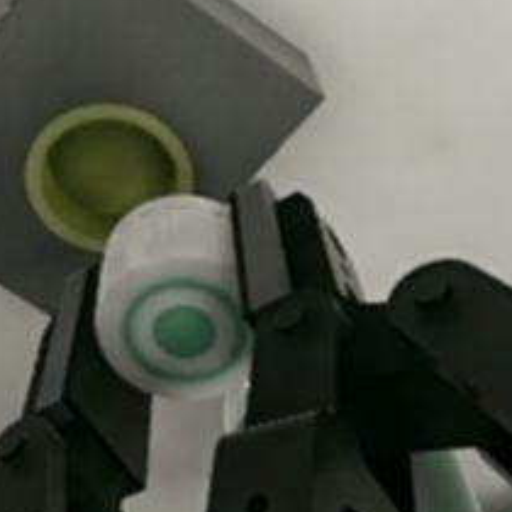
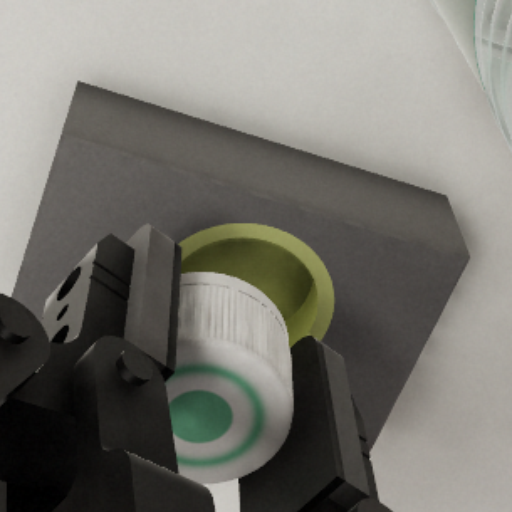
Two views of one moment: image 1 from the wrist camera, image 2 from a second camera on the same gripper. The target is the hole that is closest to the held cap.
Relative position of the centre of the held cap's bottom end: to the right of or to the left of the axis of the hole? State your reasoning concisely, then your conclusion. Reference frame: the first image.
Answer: Leading end at x=183, y=264, hole at x=108, y=181
Gap along the axis ≈ 35.4 mm
Pushed straight in, it lands at x=182, y=174
Its miss has a component of 72.9 px to the right
Scale that way ≈ 4.33 px/mm
Offset = 72.9 / 4.33 = 16.8 mm
=> right
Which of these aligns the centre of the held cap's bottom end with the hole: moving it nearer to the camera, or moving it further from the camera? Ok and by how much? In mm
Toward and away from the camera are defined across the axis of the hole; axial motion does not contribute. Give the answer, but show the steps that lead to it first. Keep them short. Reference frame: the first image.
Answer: The first image: leading end at x=183, y=264, hole at x=108, y=181
The second image: leading end at x=202, y=343, hole at x=241, y=303
Let g be the gap along the axis, d the offset away from the first image's camera, and s the offset to the right in the first image
s ≈ 16.9 mm
In the first image it looks 13.2 mm out along the axis: 0.5 g + 0.87 d - 0.08 s = 13.2
In the second image it looks 6.6 mm out along the axis: 0.56 g - 0.18 d - 0.81 s = 6.6
Solving: g = 35.1 mm, d = -3.5 mm
=> further, 3.5 mm
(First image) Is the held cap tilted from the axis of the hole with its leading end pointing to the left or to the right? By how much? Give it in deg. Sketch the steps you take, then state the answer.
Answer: Leading end at x=183, y=264
10 mm back along its center line: x=183, y=297
If it were straight, that would be at x=183, y=297
The difference has a component of 0.4 px to the left
At about 5.64 px/mm, that's 0.4 / 5.64 = 0.1 mm
Its back end leans asin(0.1 / 10) = 1° that way, so its leading end points to the right
=> right, 1°
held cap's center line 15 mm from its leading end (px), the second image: x=200, y=398
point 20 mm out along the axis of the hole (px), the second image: x=242, y=361
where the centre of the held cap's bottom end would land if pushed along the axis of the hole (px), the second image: x=205, y=240
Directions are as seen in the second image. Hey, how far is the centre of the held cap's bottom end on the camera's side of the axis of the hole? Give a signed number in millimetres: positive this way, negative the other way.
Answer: +15.5
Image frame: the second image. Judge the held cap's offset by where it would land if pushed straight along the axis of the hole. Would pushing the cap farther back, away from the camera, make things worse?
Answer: No
